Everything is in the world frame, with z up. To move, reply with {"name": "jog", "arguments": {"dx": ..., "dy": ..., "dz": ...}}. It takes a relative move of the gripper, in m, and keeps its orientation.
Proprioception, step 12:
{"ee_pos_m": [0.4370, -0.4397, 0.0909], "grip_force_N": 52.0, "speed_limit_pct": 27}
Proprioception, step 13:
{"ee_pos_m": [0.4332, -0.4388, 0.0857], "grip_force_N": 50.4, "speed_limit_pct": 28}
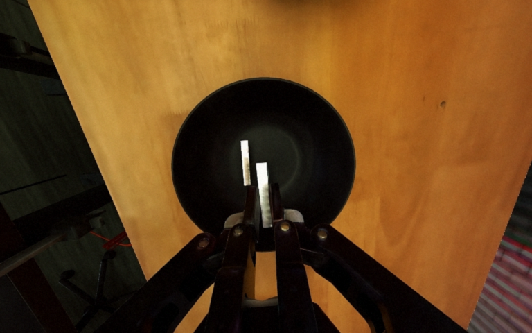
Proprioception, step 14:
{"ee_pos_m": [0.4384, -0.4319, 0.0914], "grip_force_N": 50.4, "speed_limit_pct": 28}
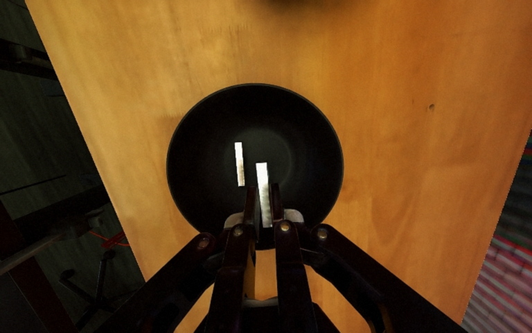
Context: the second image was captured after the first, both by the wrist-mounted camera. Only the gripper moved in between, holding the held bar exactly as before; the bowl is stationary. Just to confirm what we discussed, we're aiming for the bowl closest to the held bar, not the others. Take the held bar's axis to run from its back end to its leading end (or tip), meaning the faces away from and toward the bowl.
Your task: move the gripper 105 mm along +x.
{"name": "jog", "arguments": {"dx": 0.1050, "dy": 0.0000, "dz": 0.0000}}
